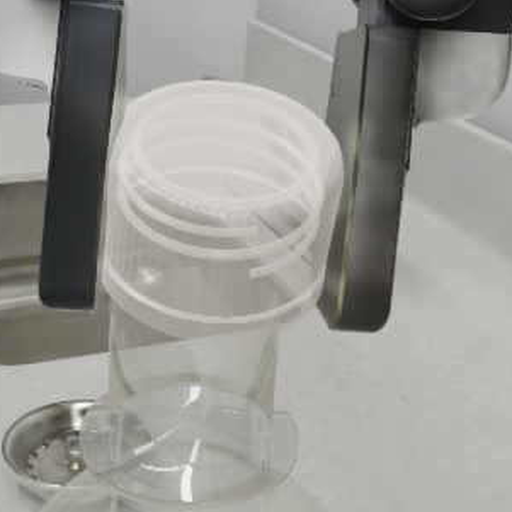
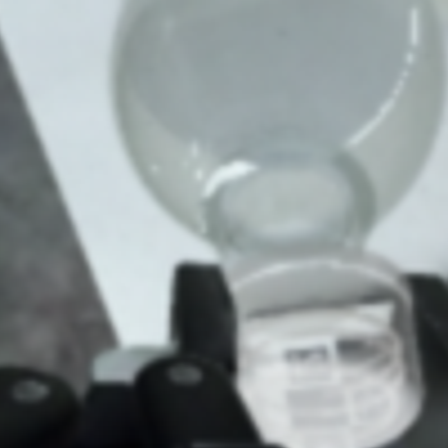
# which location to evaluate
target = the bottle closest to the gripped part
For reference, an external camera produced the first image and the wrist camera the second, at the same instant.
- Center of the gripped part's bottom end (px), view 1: (211, 258)
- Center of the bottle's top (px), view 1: (190, 421)
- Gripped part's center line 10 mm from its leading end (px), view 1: (219, 200)
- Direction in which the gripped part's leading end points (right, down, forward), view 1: [-0.11, 0.80, 0.59]
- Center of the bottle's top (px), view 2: (287, 219)
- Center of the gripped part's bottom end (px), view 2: (309, 304)
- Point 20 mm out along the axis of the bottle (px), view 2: (293, 286)
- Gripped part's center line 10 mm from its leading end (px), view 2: (313, 358)
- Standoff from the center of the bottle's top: 25.2 mm
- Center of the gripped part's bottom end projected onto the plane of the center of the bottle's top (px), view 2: (299, 216)
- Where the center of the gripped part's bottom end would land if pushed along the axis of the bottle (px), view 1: (204, 419)
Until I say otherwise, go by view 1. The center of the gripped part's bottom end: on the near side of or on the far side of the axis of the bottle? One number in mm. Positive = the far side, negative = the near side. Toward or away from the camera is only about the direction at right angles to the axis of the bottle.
0.7
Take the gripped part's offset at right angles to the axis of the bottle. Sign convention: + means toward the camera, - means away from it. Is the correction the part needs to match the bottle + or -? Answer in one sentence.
The correction is +.
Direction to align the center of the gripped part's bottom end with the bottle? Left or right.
Left
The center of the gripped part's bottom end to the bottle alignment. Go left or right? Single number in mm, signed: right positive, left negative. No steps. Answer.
-2.0
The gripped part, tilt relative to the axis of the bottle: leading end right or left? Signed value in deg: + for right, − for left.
-3
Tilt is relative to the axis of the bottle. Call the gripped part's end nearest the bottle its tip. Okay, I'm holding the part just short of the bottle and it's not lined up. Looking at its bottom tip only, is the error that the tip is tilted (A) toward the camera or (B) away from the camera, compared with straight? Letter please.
B
